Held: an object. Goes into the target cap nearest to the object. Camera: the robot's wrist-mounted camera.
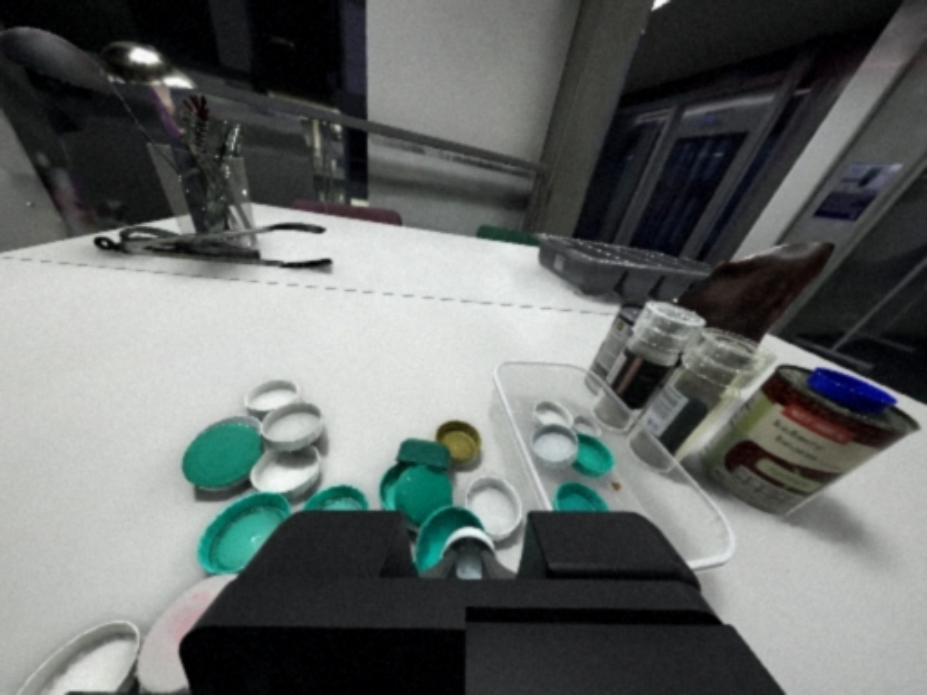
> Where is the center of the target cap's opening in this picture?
(452, 549)
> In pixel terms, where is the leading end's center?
(469, 553)
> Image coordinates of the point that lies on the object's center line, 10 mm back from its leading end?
(469, 566)
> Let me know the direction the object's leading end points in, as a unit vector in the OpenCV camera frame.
[0.05, 0.11, 0.99]
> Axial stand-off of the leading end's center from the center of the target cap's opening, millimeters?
Hard to tell from this far: about 12 to 32 mm. A closer look would settle it.
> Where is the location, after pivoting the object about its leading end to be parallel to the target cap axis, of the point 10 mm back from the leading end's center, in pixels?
(474, 560)
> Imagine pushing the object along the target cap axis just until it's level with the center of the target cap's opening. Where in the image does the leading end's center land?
(462, 543)
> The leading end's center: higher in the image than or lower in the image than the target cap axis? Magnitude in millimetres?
Higher, 2.4 mm
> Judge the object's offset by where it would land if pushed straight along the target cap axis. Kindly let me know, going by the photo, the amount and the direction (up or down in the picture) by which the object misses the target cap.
Up, 2.4 mm
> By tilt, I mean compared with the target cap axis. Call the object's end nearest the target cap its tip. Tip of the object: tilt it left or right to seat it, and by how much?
Left by 15°
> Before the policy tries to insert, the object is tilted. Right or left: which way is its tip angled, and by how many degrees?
Right, 15 degrees
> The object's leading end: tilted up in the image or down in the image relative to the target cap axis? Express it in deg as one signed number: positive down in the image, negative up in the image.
-15
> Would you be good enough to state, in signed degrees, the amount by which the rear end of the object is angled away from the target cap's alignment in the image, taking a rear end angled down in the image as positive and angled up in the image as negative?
+15°
